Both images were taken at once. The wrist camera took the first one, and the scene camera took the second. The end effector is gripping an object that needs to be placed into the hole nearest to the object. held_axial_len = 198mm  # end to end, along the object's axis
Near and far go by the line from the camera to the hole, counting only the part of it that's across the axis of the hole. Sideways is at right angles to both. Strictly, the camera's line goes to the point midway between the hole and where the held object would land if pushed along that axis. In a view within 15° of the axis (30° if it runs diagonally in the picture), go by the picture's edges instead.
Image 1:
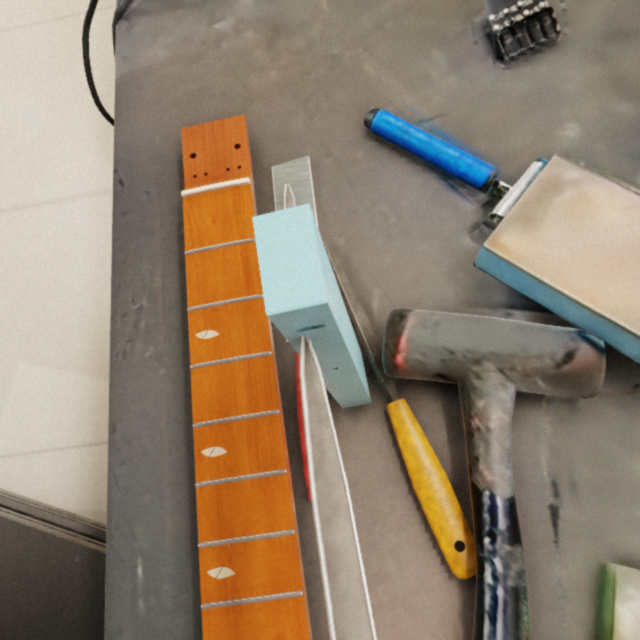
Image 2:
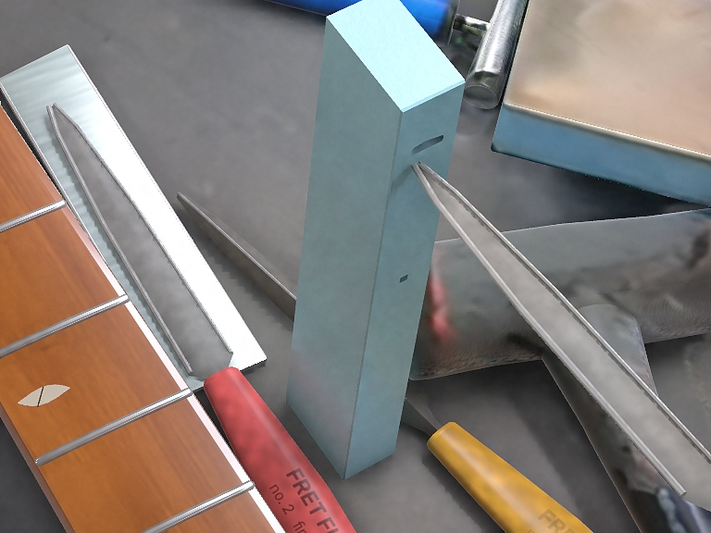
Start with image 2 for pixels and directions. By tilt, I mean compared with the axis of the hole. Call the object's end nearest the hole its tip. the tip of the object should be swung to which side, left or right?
right
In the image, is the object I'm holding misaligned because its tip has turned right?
No
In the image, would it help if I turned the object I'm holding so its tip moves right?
Yes
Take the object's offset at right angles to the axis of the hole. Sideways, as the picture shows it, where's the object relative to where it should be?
Too far left
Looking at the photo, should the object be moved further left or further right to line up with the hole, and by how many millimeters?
Further right, 4.6 mm
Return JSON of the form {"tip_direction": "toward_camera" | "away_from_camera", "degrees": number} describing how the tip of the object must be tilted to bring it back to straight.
{"tip_direction": "toward_camera", "degrees": 5}
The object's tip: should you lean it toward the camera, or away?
toward
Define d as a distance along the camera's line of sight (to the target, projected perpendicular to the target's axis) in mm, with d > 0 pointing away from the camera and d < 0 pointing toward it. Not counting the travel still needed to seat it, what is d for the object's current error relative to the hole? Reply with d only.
3.0
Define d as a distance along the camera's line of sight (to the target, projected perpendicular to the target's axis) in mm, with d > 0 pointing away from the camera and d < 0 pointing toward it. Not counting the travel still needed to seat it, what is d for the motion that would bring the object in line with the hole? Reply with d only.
-3.0
